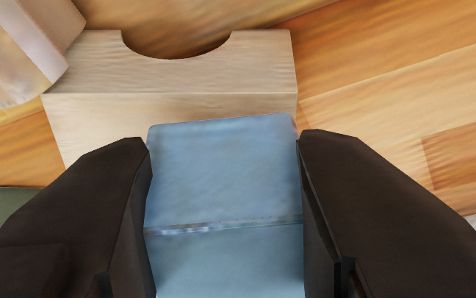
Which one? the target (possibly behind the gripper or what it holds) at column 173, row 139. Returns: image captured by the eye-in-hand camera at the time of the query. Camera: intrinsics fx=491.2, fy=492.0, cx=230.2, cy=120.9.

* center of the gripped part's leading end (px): (227, 171)
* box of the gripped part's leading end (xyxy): [147, 109, 296, 224]
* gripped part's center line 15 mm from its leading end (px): (229, 222)
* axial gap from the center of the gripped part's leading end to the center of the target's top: 16.3 mm
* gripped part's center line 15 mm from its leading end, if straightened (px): (225, 228)
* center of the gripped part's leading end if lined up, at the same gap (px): (165, 189)
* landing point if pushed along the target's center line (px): (229, 121)
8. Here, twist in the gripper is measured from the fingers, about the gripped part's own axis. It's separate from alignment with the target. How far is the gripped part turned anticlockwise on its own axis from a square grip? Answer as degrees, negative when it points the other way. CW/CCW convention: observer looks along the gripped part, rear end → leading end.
1
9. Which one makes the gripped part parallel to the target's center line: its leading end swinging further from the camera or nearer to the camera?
nearer
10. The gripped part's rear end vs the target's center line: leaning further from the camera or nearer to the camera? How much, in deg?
nearer, 7°
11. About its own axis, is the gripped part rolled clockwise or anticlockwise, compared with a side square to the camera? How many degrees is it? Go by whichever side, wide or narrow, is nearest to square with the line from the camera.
anticlockwise, 4°
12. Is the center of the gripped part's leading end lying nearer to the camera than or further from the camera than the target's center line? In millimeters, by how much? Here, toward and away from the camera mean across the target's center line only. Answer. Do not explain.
nearer, 7.8 mm
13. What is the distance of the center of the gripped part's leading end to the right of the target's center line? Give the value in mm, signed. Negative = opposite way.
13.4
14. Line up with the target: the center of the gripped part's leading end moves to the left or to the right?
left
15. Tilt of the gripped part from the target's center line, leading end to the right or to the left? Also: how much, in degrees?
left, 2°
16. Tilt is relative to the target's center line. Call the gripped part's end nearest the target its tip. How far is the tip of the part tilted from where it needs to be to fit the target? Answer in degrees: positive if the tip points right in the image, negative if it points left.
-2°
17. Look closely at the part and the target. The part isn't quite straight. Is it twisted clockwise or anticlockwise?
anticlockwise
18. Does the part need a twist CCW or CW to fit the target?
It needs a 4° twist CW.
